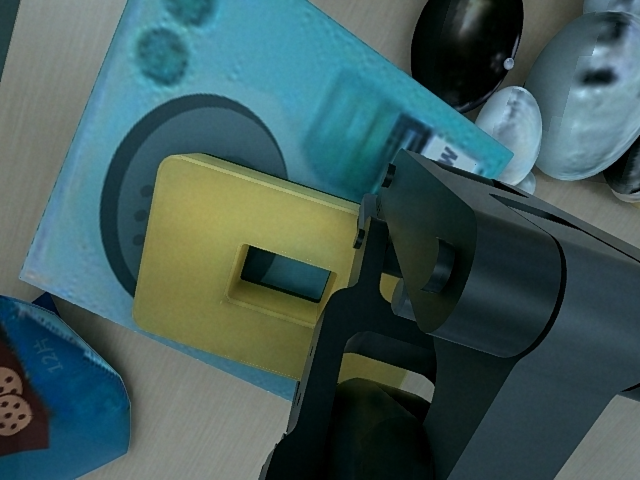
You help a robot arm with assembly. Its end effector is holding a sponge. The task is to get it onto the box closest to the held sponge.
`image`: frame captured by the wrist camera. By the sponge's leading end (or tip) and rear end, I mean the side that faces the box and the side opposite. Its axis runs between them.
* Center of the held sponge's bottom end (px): (292,267)
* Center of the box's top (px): (263,214)
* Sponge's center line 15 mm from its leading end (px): (288,281)
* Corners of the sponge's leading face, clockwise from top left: (191,145), (442,229), (380,372), (154,302)
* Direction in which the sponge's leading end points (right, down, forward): [0.03, -0.27, 0.96]
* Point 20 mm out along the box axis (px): (260,229)
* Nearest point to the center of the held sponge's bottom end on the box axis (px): (262,221)
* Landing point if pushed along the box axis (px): (292,259)
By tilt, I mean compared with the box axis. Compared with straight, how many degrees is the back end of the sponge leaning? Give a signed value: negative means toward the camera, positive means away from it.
-2°
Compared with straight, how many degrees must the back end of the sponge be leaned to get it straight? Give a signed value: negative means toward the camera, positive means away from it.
+2°
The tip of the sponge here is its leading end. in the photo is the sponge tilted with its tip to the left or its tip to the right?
right
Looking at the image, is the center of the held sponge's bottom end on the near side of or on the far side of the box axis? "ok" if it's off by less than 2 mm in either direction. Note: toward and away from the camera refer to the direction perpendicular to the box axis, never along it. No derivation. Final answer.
Far side
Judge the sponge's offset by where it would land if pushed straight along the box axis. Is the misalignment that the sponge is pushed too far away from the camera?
Yes
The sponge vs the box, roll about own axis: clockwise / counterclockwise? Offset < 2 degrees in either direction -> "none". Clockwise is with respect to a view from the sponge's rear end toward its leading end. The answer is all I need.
Counterclockwise
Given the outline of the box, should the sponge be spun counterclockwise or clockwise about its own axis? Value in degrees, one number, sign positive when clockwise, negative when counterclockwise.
12
